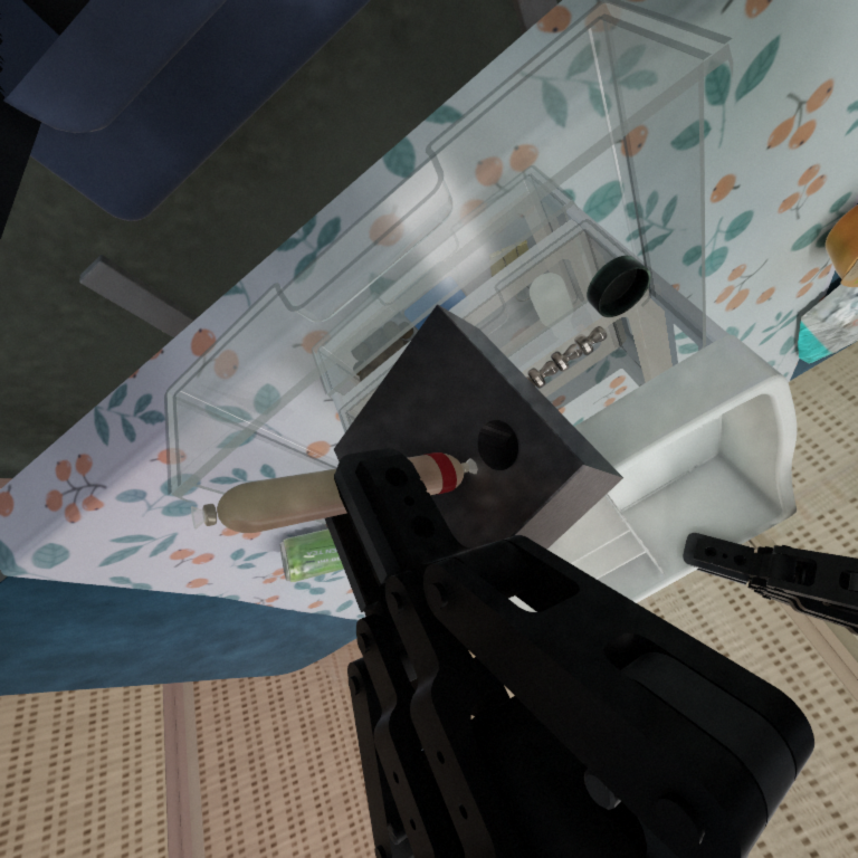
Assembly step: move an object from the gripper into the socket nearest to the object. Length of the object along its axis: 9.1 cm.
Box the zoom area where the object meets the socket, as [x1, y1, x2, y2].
[400, 390, 550, 540]
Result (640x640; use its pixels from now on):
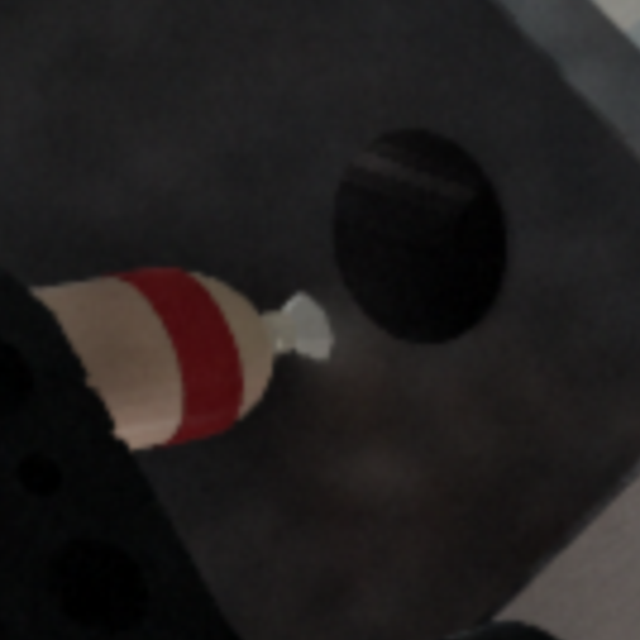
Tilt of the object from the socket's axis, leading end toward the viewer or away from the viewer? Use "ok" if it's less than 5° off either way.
toward
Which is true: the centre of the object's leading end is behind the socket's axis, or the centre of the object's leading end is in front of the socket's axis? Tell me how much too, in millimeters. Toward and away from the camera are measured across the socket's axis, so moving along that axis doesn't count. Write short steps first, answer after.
Leading end at x=310, y=325, socket at x=415, y=234
Gap along the axis ≈ 1.0 mm
Pushed straight in, it lands at x=317, y=327
Its miss has a component of 71.3 px away from the viewer
Scale that way ≈ 9.51 px/mm
Offset = 71.3 / 9.51 = 7.5 mm
Answer: behind, 7.5 mm
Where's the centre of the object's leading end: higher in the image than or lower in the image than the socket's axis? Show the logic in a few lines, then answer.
Leading end at x=310, y=325, socket at x=415, y=234
Gap along the axis ≈ 1.0 mm
Pushed straight in, it lands at x=317, y=327
Its miss has a component of 114.9 px toward the bottom of the picture
Scale that way ≈ 11.91 px/mm
Offset = 114.9 / 11.91 = 9.6 mm
Answer: lower
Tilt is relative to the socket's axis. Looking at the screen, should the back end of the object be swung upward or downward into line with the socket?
upward
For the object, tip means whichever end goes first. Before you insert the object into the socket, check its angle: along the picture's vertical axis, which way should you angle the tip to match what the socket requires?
Down
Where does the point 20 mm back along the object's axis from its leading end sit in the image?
x=116, y=361
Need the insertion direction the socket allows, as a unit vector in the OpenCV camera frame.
[0.68, 0.20, 0.70]
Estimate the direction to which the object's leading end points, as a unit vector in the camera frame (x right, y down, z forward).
[0.82, -0.09, 0.56]
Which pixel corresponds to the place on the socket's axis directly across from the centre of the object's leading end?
x=408, y=232
